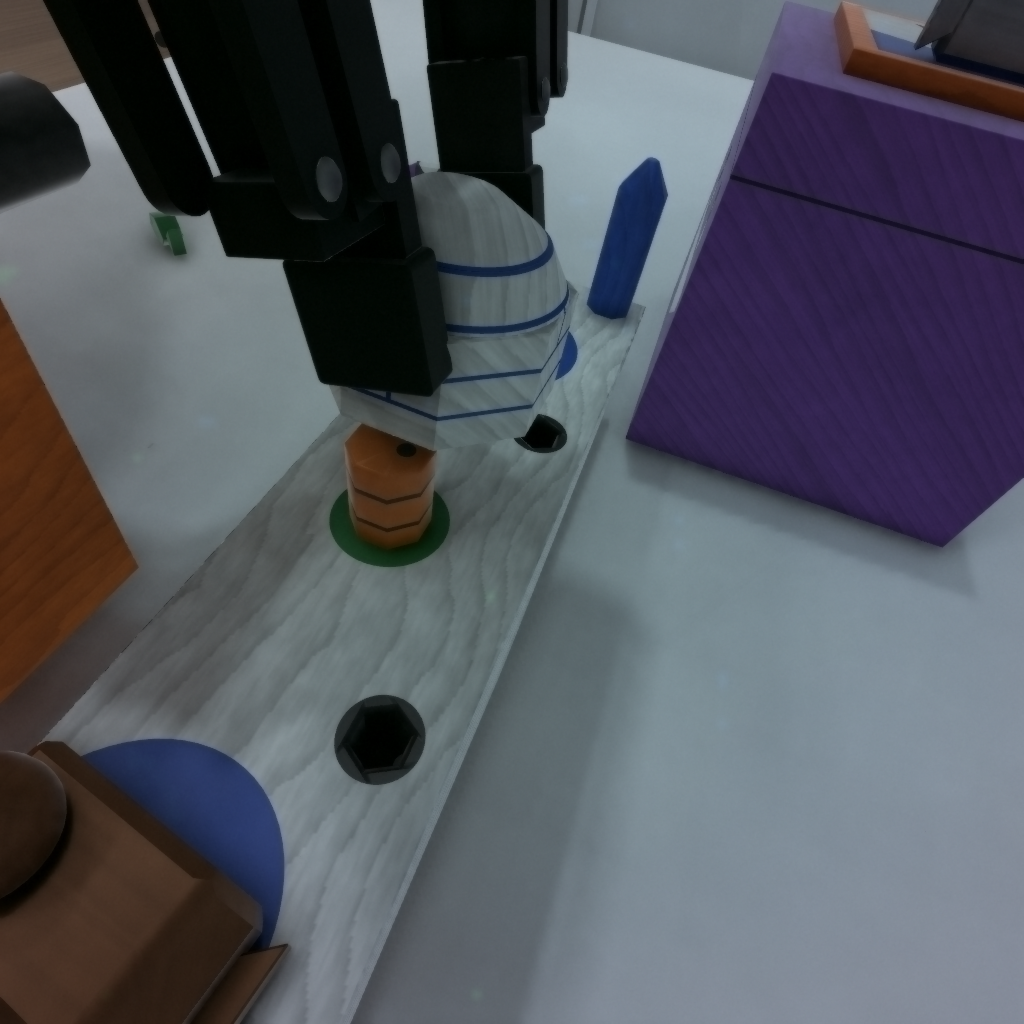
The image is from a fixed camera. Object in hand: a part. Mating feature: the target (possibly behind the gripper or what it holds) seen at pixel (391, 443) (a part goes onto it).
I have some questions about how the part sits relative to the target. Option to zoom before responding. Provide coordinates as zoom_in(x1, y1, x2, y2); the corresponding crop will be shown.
zoom_in(270, 140, 720, 590)
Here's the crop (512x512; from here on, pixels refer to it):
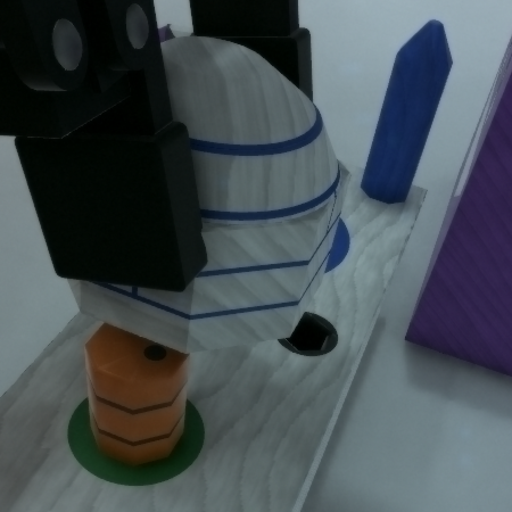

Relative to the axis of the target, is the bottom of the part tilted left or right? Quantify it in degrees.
Left, 2°

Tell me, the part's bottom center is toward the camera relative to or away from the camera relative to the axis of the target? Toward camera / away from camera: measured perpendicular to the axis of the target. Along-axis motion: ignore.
Away

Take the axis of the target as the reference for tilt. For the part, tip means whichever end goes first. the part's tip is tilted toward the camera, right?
yes

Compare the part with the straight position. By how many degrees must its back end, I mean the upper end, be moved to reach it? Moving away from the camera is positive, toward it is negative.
-3°

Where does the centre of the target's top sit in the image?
(138, 345)

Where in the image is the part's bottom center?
(191, 267)

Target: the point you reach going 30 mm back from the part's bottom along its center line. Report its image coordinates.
(214, 63)

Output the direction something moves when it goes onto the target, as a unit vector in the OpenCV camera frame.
[-0.15, 0.64, 0.75]

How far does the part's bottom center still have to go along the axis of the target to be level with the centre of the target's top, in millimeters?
9 mm

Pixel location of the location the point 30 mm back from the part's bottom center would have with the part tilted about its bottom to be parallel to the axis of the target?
(206, 67)

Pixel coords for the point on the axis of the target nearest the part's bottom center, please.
(138, 299)

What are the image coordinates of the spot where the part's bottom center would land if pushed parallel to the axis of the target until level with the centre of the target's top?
(188, 313)

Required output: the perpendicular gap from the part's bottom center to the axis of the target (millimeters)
11 mm
